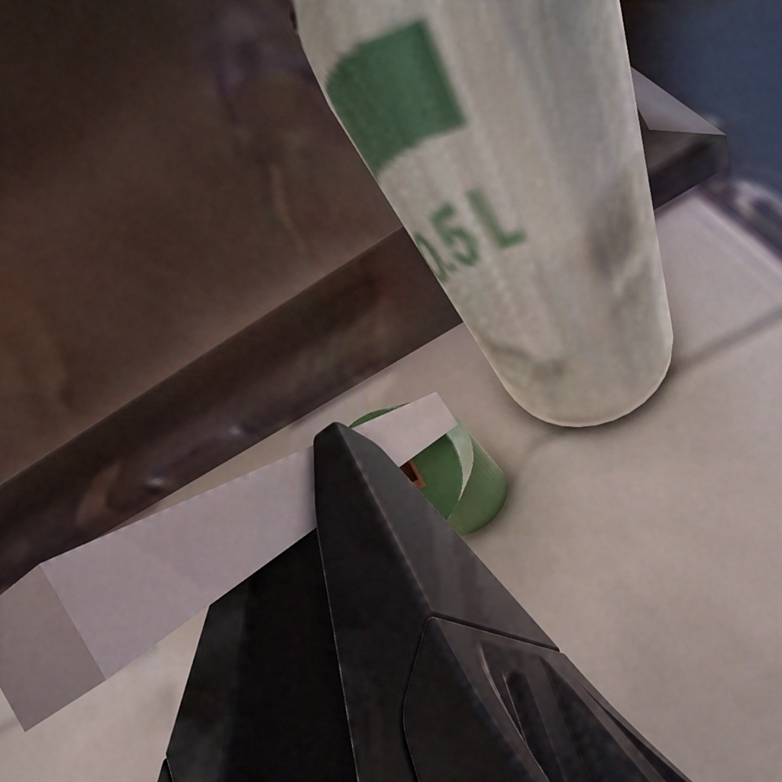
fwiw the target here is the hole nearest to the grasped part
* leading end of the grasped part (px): (430, 419)
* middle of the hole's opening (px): (394, 476)
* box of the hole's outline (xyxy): [367, 450, 420, 502]
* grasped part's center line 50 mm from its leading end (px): (342, 470)
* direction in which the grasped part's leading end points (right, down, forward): [0.33, -0.11, 0.94]
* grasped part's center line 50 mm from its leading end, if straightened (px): (385, 441)
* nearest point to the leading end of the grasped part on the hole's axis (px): (386, 482)
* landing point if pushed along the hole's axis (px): (435, 416)
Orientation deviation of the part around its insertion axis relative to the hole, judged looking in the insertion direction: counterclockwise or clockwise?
counterclockwise
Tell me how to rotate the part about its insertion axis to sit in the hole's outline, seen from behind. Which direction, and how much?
Clockwise, 5.8 degrees
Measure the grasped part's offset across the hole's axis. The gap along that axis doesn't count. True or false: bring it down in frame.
True
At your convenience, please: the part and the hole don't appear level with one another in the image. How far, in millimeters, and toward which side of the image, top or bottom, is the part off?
Toward the top, 15.3 mm
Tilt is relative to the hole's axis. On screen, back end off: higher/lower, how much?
Lower, 5.3°
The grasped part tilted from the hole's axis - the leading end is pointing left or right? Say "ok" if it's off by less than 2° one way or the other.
right
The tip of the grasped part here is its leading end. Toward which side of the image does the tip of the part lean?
Right
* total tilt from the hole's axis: 9.5°
